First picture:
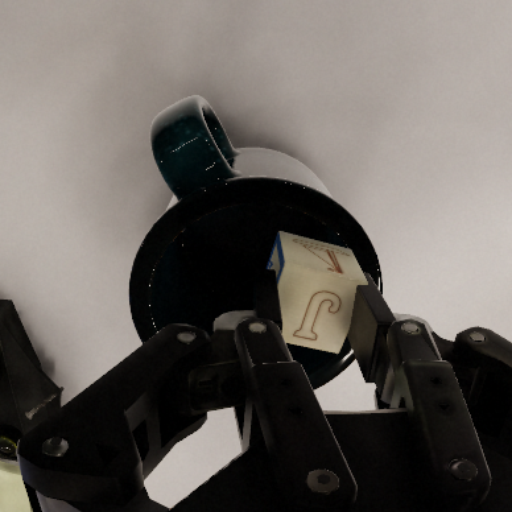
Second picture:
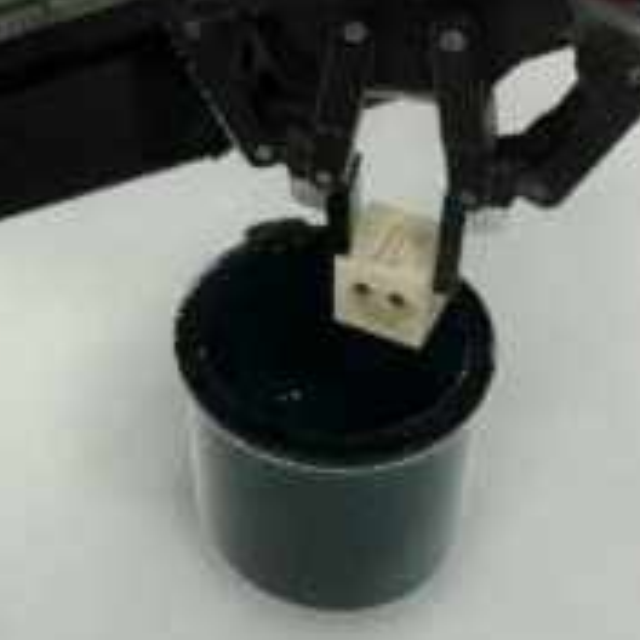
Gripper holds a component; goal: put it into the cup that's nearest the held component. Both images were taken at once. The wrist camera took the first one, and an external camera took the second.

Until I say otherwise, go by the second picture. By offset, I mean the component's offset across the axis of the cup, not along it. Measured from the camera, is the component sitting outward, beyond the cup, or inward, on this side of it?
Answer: Outward
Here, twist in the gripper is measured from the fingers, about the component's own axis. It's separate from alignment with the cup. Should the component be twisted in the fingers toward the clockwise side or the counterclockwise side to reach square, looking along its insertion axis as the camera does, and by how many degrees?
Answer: the counterclockwise side, 13 degrees
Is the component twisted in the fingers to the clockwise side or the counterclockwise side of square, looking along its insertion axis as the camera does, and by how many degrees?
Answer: the clockwise side, 13 degrees
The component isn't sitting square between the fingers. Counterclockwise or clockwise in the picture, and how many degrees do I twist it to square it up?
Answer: Counterclockwise, 13°
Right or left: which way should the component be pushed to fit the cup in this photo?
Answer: It should be pushed to the left.
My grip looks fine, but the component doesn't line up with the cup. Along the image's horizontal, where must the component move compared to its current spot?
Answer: To the left of it.
